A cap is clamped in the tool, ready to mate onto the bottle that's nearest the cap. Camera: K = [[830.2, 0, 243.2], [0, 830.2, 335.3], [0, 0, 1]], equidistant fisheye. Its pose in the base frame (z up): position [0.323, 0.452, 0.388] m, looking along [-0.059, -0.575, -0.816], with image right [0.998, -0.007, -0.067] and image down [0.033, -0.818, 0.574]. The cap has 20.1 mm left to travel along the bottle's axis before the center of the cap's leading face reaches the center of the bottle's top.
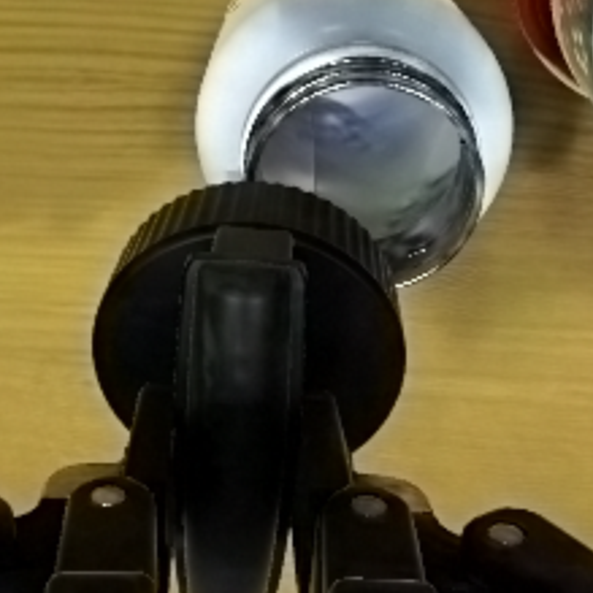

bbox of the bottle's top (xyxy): [246, 79, 483, 294]
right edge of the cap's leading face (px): [398, 312]
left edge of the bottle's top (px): [244, 194]
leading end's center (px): [253, 312]

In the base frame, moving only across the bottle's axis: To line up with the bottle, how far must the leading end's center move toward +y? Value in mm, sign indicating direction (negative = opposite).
22.0

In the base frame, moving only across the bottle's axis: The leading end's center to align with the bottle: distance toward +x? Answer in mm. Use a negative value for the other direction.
26.2
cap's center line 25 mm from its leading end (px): [246, 375]

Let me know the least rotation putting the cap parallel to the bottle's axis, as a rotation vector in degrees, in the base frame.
[1, 0, 0]
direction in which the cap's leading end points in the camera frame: [0.07, -0.56, 0.83]
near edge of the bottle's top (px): [368, 77]

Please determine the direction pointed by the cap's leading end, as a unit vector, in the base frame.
[0.01, -0.02, -1.00]
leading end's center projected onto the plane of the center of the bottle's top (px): [258, 268]

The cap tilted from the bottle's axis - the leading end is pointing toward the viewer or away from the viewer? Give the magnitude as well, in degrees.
1° away
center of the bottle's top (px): [366, 194]

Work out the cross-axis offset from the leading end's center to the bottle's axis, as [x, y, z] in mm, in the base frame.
[26.2, 22.0, 0.0]

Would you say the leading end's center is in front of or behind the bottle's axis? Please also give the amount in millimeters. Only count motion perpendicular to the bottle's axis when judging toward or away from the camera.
20.9 mm behind
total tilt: 1°
